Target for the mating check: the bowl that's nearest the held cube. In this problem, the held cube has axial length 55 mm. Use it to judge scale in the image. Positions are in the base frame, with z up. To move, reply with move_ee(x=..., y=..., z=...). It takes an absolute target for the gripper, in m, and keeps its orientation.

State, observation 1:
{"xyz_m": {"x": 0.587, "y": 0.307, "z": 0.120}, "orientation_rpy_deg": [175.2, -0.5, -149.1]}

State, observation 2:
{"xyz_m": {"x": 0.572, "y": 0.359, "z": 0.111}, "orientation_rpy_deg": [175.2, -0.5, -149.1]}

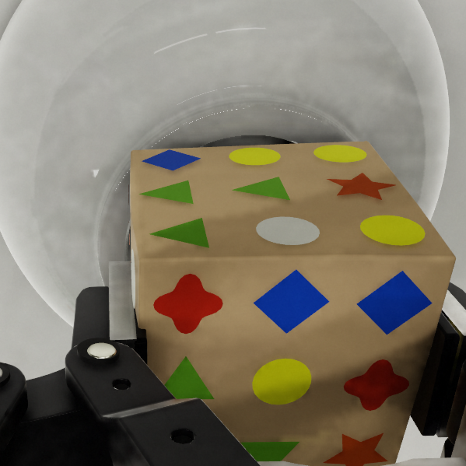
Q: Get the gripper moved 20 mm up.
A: move_ee(x=0.572, y=0.359, z=0.131)

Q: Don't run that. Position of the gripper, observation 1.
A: {"x": 0.587, "y": 0.307, "z": 0.120}

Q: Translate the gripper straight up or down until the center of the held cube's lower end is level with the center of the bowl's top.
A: move_ee(x=0.572, y=0.359, z=0.104)
